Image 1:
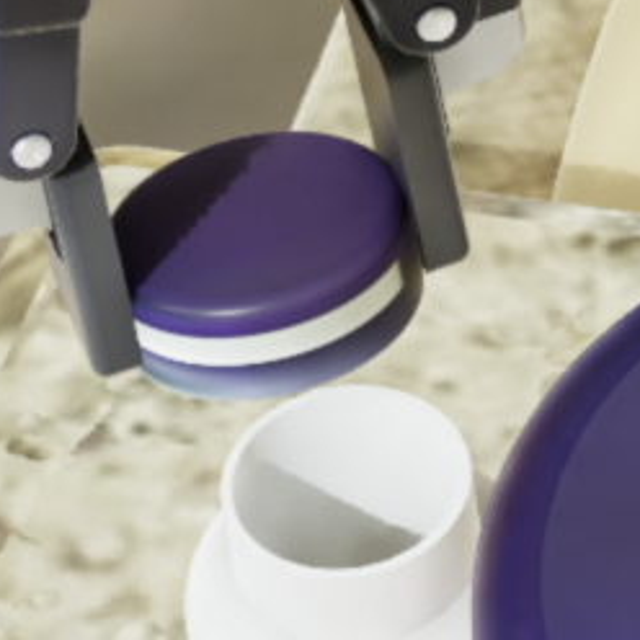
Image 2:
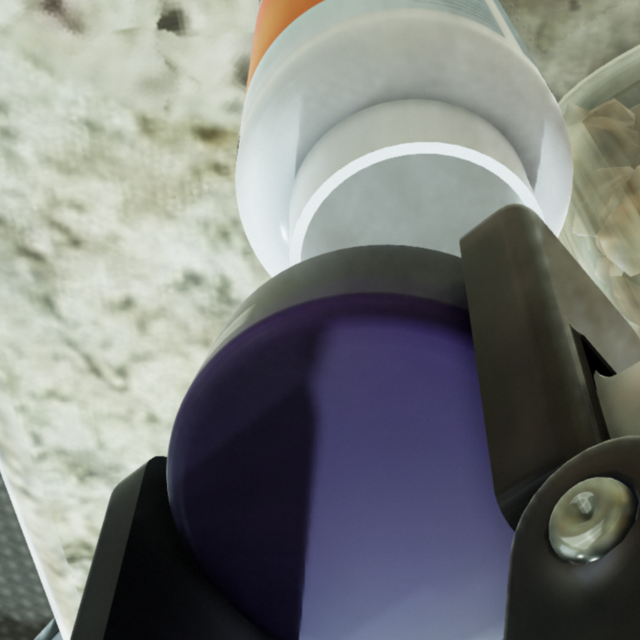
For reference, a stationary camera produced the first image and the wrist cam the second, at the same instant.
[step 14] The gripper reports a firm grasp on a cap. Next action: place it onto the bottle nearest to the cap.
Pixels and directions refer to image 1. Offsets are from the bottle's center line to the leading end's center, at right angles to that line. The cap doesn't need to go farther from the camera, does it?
No, it doesn't.
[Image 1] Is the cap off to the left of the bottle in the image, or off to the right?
It's off to the left.
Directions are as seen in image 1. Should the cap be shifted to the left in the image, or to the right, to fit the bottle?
It should be shifted to the right.
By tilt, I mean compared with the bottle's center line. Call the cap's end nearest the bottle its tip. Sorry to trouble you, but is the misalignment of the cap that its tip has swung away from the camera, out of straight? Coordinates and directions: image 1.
No
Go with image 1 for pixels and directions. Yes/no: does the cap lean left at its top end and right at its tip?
yes
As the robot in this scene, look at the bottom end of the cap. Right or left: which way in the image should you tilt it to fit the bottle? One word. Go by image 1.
left
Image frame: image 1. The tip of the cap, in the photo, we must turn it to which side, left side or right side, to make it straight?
left
